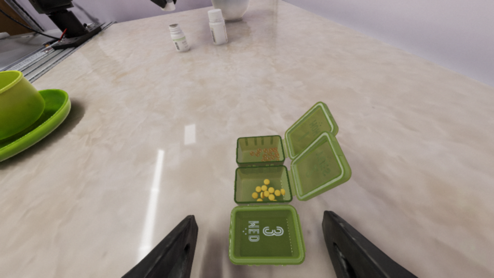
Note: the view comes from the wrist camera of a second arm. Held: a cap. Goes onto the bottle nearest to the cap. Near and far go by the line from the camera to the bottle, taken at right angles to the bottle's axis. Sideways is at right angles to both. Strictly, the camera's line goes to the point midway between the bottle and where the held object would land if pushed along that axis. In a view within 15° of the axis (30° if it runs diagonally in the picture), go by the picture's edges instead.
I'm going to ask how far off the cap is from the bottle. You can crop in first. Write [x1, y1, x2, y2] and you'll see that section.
[110, 0, 210, 100]
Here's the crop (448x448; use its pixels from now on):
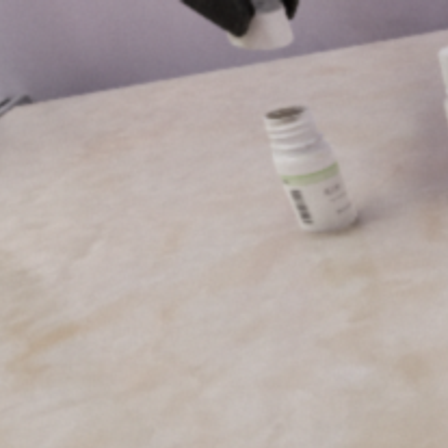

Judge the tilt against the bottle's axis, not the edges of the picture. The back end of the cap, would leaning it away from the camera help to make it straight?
Yes

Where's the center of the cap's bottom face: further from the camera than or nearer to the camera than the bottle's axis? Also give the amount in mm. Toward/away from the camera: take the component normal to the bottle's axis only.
Hard to tell from this view: somewhere between 13.0 mm nearer and 5.0 mm further. I'd look again from closer, or from another side.

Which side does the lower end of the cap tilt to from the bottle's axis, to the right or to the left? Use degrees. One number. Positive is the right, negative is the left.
-6

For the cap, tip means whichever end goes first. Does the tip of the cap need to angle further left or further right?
Further right

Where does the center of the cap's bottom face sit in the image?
(261, 39)

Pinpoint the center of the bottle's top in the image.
(286, 112)

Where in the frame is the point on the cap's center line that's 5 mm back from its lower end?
(257, 24)

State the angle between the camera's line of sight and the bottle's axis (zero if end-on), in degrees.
80

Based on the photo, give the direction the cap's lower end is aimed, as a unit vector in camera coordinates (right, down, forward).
[-0.06, 0.55, 0.83]

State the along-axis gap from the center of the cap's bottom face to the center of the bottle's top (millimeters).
26.0

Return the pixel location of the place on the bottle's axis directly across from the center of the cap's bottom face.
(257, 39)

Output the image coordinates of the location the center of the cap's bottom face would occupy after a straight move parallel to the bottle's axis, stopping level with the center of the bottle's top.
(290, 112)
